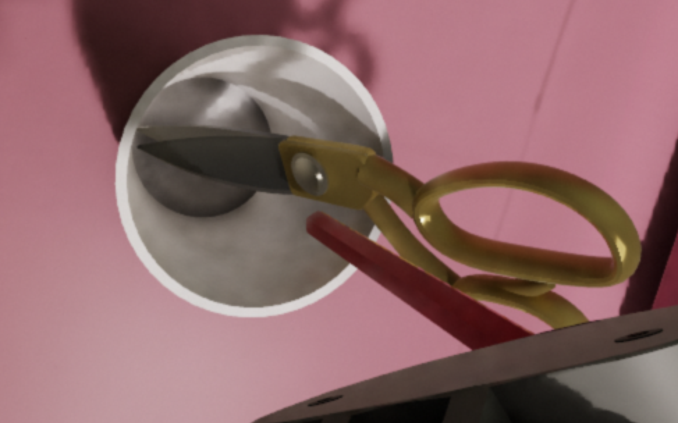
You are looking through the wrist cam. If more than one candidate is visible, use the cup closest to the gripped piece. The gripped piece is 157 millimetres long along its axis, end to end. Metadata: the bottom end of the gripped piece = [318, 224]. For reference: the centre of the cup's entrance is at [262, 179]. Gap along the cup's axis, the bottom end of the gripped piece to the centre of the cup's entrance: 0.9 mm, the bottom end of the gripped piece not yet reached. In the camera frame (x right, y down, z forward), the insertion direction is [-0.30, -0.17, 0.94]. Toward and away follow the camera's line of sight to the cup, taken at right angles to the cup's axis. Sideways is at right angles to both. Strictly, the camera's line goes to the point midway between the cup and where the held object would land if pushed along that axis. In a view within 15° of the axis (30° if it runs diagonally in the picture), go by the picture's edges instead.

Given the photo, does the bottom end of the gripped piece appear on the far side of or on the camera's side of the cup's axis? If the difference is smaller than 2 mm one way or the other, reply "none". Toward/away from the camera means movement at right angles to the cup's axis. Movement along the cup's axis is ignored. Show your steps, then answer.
Leading end at [318, 224], cup at [262, 179]
Gap along the axis ≈ 0.9 mm
Pushed straight in, it lands at [317, 224]
Its miss has a component of 70.6 px away from the camera
Scale that way ≈ 3.22 px/mm
Offset = 70.6 / 3.22 = 21.9 mm
=> far side

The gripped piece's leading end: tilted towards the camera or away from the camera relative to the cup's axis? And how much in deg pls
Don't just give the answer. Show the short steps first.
If it were straight, the gripped piece would be seen about 20° from end-on
It's seen about 19° from end-on
Its rear end leans 20 - 19 = 1° towards the camera, so its leading end points away from the camera
=> away, 1 degree
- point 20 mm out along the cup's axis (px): [278, 189]
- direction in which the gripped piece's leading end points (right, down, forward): [-0.29, -0.16, 0.94]
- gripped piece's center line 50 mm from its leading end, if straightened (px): [377, 261]
